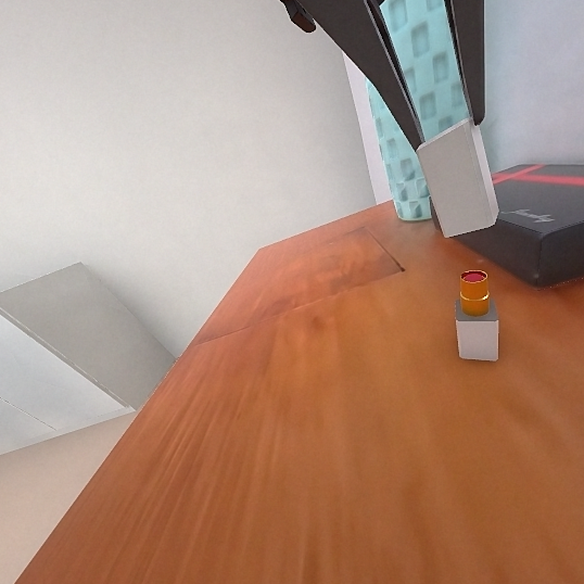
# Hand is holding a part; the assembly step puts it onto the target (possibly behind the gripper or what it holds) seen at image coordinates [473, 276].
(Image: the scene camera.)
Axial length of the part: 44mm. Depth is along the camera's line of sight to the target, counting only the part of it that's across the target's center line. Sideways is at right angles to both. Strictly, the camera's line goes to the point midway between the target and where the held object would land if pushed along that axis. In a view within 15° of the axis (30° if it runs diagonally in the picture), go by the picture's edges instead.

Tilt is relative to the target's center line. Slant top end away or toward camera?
toward
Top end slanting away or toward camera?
away
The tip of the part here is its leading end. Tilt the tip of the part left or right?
Left
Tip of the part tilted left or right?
Right
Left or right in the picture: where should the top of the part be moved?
Right
